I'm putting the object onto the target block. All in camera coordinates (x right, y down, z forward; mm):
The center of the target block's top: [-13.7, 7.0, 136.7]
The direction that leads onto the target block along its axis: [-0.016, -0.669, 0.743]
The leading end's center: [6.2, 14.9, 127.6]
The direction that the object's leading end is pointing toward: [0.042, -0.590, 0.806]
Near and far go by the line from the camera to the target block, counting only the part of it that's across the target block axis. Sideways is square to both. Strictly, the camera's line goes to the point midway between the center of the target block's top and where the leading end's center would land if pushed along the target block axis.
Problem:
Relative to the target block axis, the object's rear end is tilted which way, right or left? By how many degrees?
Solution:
left, 3°
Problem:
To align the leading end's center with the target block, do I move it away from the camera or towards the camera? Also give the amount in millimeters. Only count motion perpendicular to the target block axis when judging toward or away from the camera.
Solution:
away, 1 mm
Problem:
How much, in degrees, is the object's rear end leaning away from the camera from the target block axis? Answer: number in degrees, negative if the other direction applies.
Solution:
-6
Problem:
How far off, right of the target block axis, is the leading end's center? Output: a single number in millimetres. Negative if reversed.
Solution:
20
